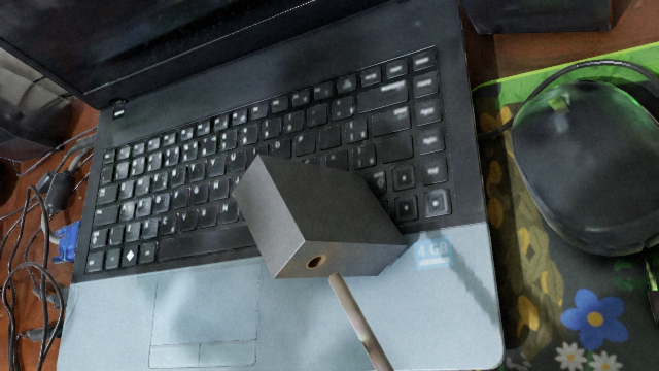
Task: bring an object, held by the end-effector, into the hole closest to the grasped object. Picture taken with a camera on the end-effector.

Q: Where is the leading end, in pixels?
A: (333, 275)

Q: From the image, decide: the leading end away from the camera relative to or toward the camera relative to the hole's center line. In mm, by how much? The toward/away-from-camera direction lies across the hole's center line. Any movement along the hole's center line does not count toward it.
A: toward, 2.0 mm

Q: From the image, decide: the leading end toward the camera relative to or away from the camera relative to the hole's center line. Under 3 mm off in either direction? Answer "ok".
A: ok

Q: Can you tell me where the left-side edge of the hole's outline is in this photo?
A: (308, 266)

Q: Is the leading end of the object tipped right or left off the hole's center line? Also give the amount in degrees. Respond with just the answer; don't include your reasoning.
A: right, 1°

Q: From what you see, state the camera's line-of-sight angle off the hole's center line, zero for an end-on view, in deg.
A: 63°

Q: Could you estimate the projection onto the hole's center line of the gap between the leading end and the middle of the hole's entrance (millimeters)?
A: 11.4 mm

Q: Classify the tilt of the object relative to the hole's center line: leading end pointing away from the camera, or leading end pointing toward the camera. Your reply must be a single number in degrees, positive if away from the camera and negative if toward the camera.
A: 1

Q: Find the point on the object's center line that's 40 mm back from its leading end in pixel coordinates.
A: (376, 354)

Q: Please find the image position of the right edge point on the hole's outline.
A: (324, 257)

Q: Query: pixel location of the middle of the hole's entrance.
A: (316, 261)

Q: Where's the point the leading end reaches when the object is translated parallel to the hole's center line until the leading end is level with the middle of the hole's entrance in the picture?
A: (322, 255)

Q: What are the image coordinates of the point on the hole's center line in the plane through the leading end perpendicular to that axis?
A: (326, 281)

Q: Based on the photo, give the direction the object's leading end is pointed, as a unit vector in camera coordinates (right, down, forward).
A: [-0.43, -0.70, 0.56]
